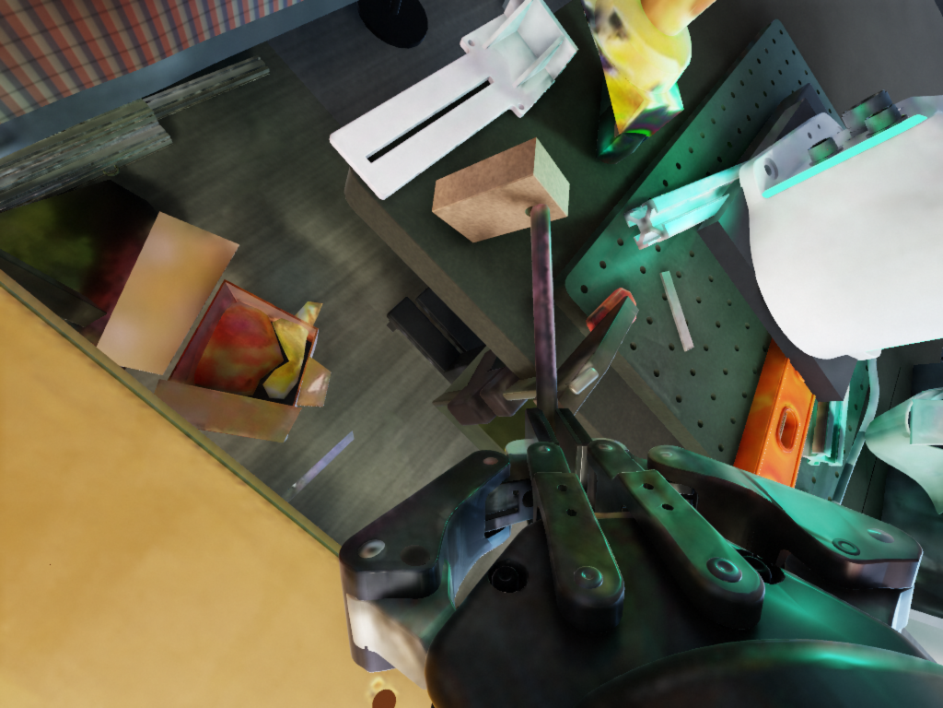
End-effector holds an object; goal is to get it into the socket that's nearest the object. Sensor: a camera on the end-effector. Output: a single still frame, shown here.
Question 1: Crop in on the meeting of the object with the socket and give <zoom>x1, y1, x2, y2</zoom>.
<zoom>490, 160, 590, 260</zoom>
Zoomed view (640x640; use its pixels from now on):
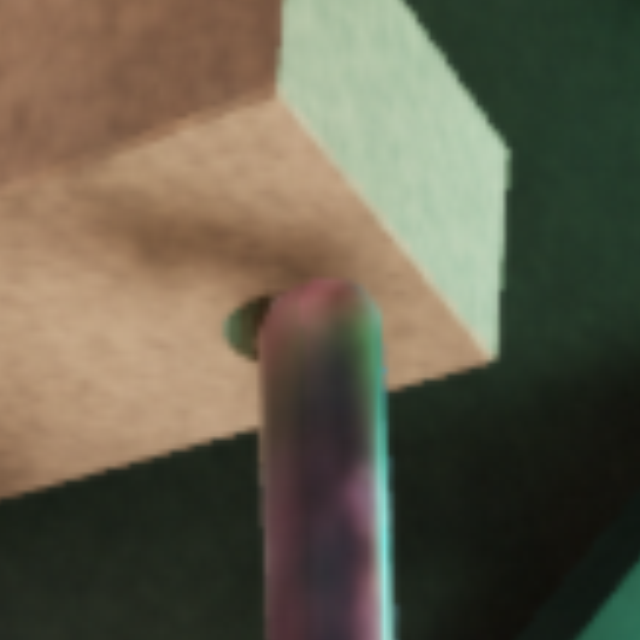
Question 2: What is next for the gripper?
Tilt the object's rear end 6 deg left and 5 deg to the near side, pivoting on its leading end. Shift the object 2 mm left and 9 mm to the far side. Then push it straight in.
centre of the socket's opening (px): x=291, y=330
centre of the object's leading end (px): x=319, y=301
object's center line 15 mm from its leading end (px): x=326, y=493
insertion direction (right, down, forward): [0.10, -0.97, 0.21]
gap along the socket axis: 3 mm
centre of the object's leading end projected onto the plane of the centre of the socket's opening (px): x=322, y=261
